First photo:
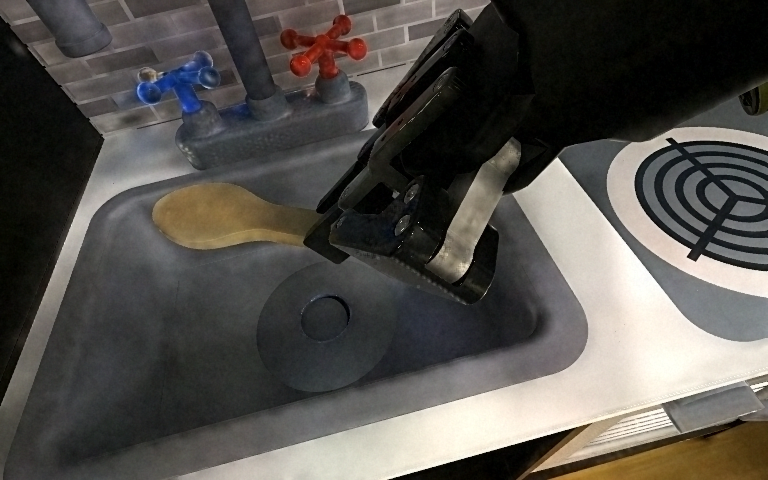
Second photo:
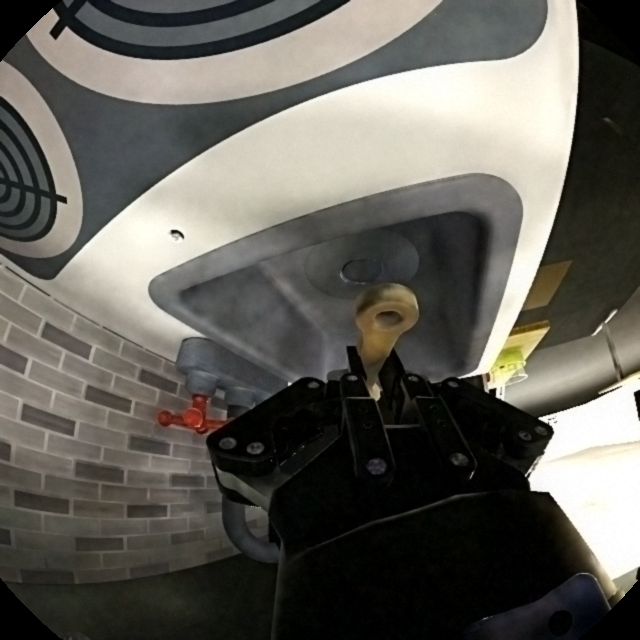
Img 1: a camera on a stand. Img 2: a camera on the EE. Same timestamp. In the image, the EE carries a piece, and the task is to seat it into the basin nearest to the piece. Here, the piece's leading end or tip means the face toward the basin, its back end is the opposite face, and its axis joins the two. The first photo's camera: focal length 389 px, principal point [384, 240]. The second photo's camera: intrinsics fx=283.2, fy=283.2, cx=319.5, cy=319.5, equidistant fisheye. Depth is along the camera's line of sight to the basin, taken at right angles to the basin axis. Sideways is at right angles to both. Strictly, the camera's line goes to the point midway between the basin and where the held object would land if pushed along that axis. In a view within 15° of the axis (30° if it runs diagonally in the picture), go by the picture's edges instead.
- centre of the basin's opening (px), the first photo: [290, 255]
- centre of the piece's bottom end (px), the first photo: [300, 237]
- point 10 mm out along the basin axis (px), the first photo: [284, 244]
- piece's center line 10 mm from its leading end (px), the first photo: [297, 225]
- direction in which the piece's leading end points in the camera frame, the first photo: [0.00, 0.61, 0.79]
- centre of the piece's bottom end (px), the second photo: [367, 364]
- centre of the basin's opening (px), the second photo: [366, 350]
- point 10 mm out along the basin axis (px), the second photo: [367, 363]
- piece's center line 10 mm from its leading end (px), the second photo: [368, 378]
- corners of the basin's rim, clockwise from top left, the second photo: [164, 297], [493, 203], [463, 373], [324, 393]
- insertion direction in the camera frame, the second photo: [0.00, -0.88, 0.47]
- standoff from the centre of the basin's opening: 14.7 mm
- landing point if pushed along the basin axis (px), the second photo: [366, 344]
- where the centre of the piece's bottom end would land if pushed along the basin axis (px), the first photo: [308, 254]

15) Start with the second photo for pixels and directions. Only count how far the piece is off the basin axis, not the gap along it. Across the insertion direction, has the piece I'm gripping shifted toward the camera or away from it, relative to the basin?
It has shifted toward the camera.

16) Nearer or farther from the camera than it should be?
nearer

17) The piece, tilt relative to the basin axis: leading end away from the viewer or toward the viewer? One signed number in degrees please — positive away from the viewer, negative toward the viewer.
8

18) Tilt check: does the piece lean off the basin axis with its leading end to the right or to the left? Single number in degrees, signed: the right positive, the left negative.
0
